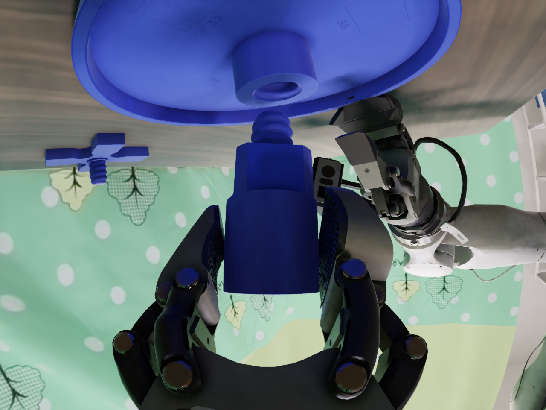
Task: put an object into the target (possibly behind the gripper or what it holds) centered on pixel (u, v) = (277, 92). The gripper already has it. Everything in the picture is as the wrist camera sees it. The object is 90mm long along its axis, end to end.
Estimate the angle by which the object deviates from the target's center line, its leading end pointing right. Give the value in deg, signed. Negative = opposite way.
+6.9

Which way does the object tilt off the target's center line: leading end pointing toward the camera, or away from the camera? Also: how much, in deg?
away, 18.5°

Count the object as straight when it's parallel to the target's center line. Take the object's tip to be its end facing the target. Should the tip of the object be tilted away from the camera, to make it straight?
No

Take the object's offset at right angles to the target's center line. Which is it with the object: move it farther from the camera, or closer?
Move it closer to the camera, 9 mm.

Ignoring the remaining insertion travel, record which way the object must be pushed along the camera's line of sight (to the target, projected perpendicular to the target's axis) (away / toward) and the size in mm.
Toward, 9 mm
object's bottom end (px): (271, 118)
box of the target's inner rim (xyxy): [253, 82, 301, 101]
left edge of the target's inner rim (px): (253, 96)
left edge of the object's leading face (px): (256, 119)
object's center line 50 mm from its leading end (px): (271, 206)
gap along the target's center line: 11 mm
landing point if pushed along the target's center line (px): (269, 99)
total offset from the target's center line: 10 mm
